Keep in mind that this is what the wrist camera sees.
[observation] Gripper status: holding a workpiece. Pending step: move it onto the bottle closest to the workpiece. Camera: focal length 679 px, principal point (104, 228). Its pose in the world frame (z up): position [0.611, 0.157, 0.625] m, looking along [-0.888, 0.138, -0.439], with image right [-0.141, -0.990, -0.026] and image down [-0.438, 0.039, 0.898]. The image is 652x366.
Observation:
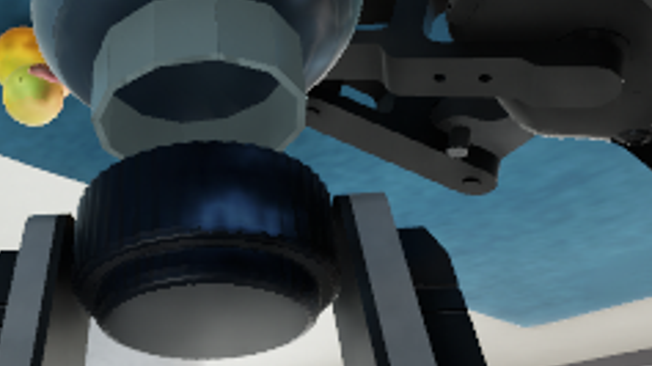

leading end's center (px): (200, 214)
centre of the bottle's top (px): (197, 125)
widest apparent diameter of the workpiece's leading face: 253 px
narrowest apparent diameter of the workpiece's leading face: 132 px
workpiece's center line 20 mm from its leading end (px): (204, 325)
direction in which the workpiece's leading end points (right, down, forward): [0.04, -0.87, 0.50]
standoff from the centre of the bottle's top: 13.4 mm
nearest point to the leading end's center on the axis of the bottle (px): (200, 195)
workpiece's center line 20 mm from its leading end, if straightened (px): (205, 329)
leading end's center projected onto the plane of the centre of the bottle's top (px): (197, 146)

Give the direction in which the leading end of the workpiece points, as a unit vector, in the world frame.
[-0.07, -0.01, -1.00]

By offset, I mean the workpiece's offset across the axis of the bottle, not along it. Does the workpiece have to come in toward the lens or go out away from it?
in

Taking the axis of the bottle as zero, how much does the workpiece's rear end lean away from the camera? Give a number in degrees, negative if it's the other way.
-4

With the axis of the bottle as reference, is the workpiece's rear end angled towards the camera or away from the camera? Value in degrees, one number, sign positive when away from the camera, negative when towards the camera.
-4

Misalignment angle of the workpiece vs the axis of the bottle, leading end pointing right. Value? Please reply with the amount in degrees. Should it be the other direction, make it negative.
0

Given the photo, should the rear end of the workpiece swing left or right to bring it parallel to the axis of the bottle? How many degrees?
0°

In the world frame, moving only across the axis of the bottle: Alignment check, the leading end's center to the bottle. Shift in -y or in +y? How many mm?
0.0 mm

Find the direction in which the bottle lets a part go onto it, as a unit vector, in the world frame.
[0.00, 0.00, -1.00]
